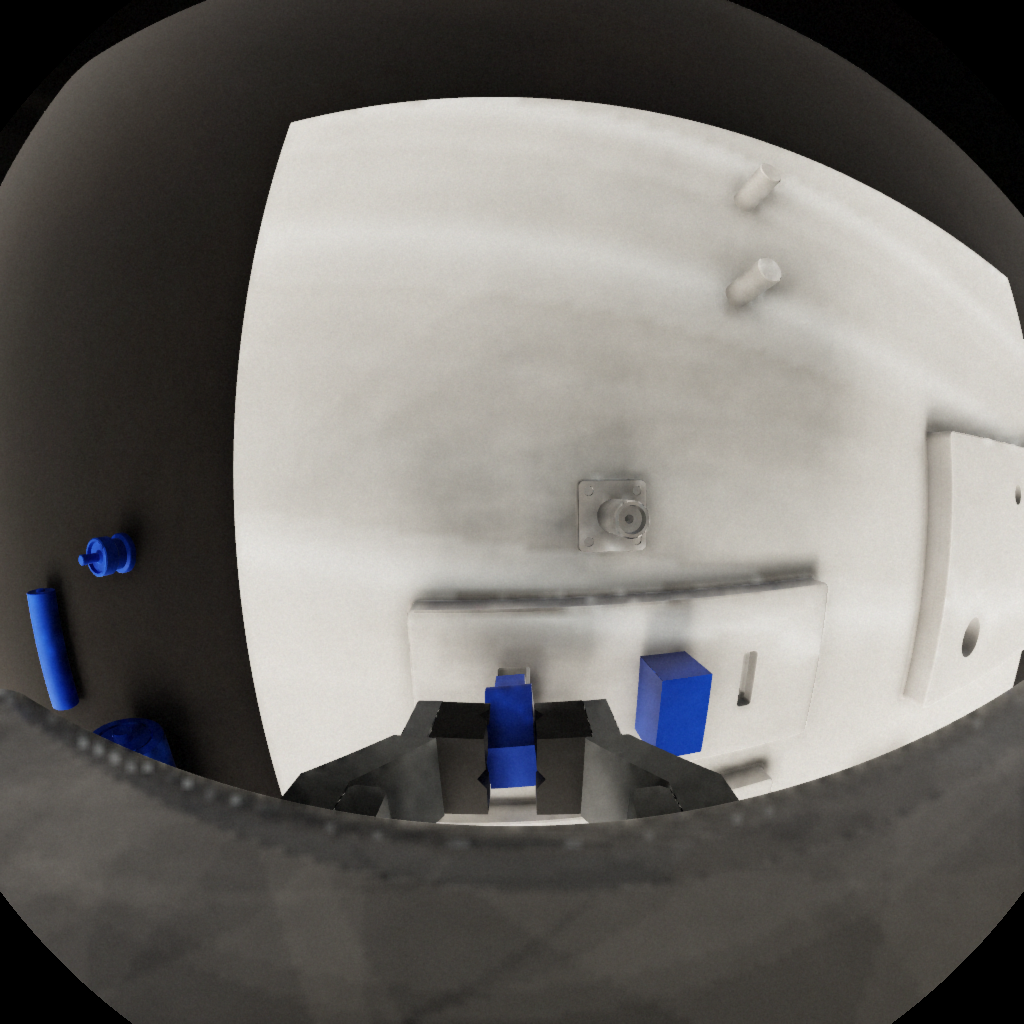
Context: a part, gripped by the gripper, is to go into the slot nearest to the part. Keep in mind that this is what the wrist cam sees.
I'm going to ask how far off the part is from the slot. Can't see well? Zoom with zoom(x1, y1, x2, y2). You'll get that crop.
zoom(430, 610, 600, 780)
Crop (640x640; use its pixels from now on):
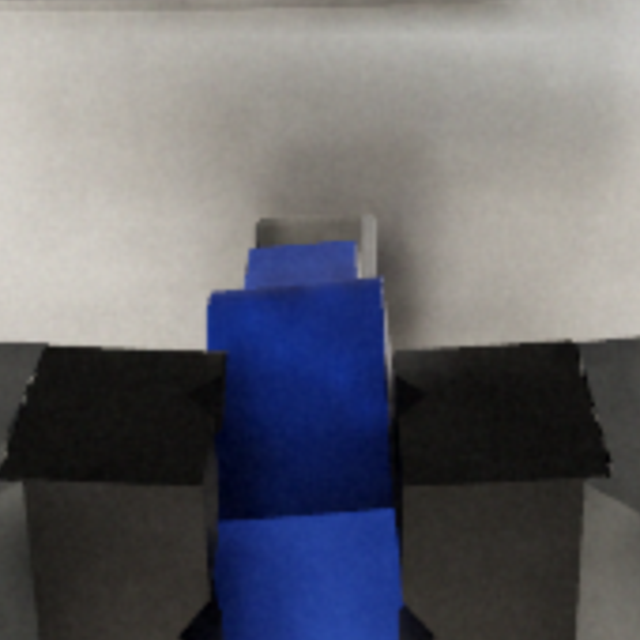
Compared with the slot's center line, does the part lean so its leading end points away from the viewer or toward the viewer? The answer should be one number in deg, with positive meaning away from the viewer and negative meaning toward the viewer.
1
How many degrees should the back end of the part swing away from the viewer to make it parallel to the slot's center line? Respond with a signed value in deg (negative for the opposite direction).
1
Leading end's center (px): (318, 373)
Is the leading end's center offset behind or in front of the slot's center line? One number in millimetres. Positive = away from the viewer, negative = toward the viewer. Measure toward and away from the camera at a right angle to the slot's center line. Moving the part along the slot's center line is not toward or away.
0.1
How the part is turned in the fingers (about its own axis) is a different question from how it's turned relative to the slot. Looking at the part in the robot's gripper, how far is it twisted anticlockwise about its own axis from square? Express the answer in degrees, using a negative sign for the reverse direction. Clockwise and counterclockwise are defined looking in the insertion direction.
5
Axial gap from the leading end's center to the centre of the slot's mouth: 2.9 mm
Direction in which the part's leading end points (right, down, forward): [0.02, -0.03, 1.00]
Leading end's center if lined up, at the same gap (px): (320, 372)
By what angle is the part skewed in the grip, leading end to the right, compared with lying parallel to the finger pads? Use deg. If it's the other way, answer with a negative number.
0
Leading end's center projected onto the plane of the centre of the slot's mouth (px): (316, 353)
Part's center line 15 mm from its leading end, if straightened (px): (331, 497)
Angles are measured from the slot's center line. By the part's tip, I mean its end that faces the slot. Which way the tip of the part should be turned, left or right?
It should be turned to the left.
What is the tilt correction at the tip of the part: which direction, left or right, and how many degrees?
Left, 4°
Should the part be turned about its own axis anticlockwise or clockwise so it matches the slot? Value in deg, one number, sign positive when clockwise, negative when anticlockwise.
5
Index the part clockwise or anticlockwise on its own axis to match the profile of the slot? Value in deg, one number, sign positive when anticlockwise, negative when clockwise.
-5
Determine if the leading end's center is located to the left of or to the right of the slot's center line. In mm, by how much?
0.1 mm left
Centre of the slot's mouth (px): (318, 351)
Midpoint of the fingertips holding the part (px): (313, 445)
